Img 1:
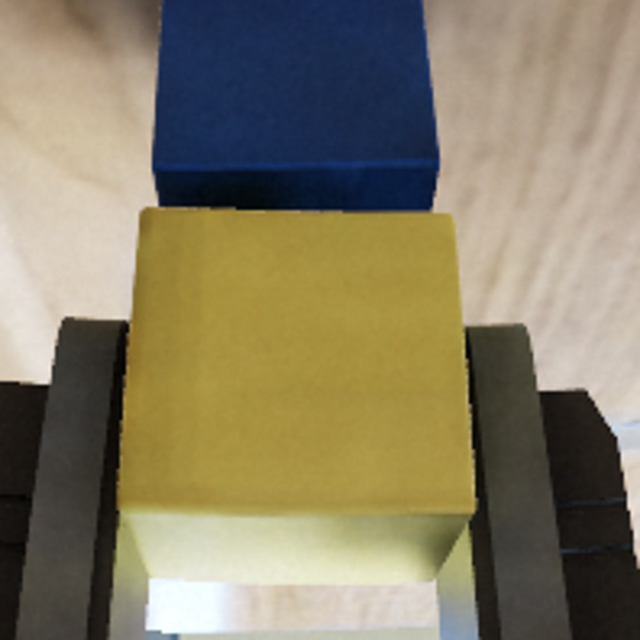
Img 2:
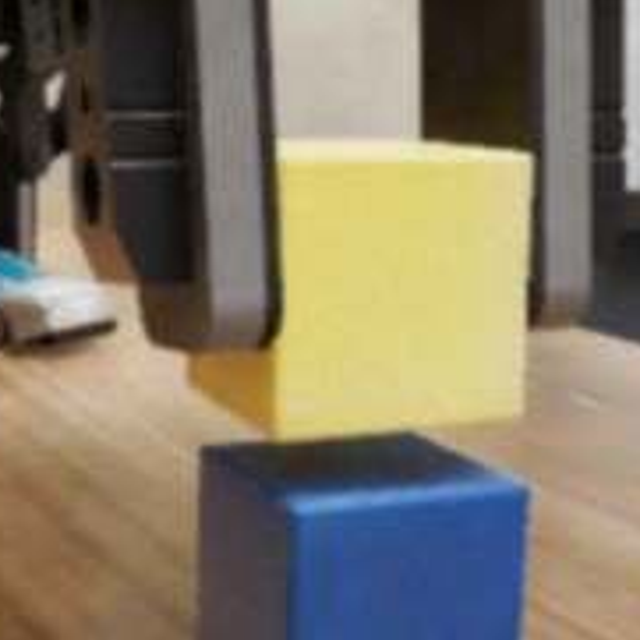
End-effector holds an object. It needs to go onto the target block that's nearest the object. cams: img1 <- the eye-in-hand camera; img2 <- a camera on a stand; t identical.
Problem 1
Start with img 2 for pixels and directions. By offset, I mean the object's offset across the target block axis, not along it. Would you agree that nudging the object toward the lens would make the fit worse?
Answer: No

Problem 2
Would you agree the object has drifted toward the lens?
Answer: No

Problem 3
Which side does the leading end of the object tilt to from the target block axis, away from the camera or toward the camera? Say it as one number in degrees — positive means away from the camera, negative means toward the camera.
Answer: 1

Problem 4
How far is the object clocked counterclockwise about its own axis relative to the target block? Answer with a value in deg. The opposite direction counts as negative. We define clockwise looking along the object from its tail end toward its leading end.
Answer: -1
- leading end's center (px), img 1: (294, 277)
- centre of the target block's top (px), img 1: (296, 237)
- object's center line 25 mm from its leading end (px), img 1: (294, 546)
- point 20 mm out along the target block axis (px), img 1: (302, 436)
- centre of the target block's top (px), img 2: (359, 463)
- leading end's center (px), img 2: (347, 403)
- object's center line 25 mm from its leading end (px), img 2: (351, 154)
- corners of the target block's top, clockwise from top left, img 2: (195, 443), (412, 428), (536, 485), (292, 508)
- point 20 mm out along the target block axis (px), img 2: (367, 265)
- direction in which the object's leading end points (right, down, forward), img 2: [-0.02, 0.98, 0.20]
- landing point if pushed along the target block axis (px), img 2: (345, 457)
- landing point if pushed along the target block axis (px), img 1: (293, 224)

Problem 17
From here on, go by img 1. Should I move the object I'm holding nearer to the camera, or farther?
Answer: I should move it farther.

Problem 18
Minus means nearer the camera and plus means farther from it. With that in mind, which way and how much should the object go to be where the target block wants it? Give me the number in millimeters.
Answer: +2.6 mm

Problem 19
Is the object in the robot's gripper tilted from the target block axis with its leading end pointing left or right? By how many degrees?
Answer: right, 2°
